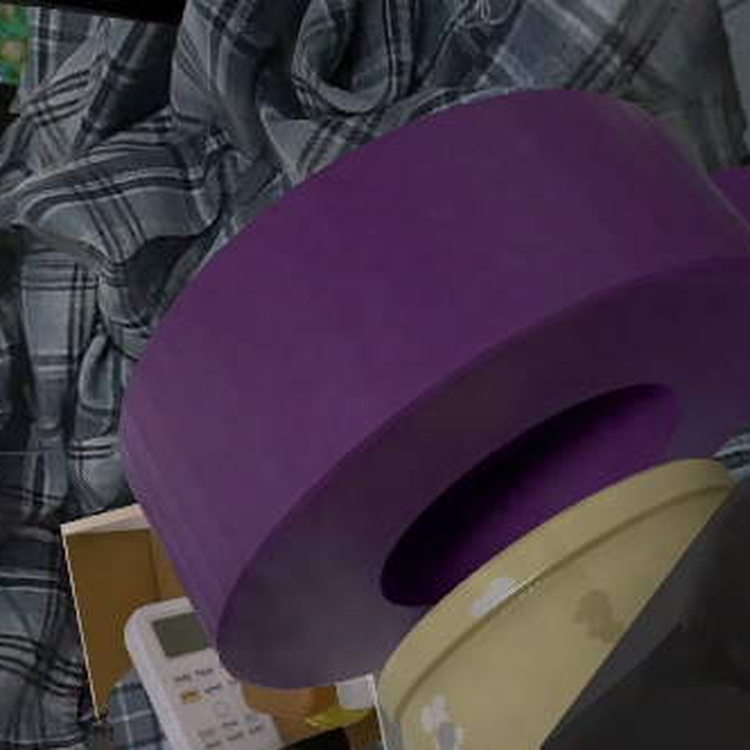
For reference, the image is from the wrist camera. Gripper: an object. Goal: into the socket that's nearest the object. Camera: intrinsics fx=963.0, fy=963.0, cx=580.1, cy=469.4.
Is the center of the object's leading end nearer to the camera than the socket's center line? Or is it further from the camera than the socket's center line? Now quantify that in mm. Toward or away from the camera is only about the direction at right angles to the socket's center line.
38.6 mm nearer
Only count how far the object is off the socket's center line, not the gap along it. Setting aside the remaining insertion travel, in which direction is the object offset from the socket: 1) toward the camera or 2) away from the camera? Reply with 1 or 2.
1
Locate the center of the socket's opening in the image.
(538, 502)
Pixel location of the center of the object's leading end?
(556, 584)
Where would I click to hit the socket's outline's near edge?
(503, 445)
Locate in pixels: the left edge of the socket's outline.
(390, 602)
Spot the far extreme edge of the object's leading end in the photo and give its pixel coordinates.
(581, 616)
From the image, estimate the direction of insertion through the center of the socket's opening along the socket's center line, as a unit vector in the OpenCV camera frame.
[-0.55, -0.77, 0.32]
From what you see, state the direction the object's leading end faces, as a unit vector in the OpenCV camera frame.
[-0.55, -0.77, 0.32]
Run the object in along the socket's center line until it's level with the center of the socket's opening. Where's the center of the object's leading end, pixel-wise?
(476, 464)
